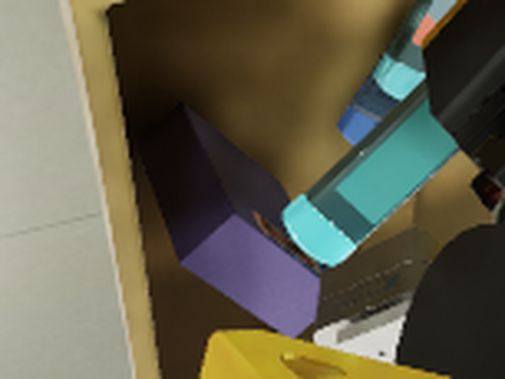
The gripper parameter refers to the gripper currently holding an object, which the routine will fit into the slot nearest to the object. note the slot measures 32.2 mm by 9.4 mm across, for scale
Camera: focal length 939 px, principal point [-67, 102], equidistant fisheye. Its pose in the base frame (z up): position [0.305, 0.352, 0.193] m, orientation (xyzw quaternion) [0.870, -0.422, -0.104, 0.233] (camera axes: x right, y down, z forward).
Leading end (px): [301, 246]
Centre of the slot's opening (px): [288, 244]
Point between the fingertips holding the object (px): [492, 55]
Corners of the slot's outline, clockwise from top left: [258, 215], [309, 255], [317, 271], [266, 231]
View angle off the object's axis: 78 degrees
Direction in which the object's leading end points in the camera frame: [-0.62, 0.69, 0.37]
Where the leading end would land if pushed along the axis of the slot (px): [296, 251]
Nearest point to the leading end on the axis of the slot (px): [294, 239]
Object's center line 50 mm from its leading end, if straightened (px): [402, 154]
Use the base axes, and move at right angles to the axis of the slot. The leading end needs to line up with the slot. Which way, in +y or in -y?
+y
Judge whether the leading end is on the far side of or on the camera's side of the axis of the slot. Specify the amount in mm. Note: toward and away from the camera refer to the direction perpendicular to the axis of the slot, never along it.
Can't tell exactly from this view: somewhere between 8.0 mm to the camera's side and 15.0 mm to the far side. A closer look or another angle would help.
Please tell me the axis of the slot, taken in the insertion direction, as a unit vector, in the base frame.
[-1.00, 0.00, 0.00]
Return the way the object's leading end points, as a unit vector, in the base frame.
[-1.00, 0.00, 0.00]
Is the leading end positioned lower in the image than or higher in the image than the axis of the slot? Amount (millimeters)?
Lower, 4.0 mm
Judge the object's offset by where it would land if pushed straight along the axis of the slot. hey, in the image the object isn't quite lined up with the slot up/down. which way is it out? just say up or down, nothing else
down
